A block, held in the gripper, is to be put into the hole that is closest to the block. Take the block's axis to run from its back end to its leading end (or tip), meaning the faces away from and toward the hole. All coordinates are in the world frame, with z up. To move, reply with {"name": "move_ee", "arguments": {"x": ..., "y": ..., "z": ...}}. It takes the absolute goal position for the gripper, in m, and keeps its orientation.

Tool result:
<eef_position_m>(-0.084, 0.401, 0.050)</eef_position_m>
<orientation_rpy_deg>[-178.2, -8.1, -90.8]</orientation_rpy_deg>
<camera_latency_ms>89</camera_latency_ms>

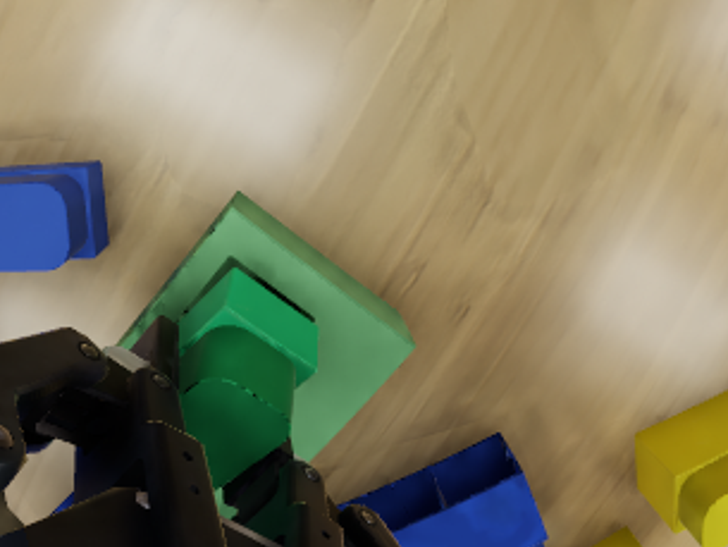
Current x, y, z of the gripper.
(-0.084, 0.401, 0.050)
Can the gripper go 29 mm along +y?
{"name": "move_ee", "arguments": {"x": -0.084, "y": 0.430, "z": 0.050}}
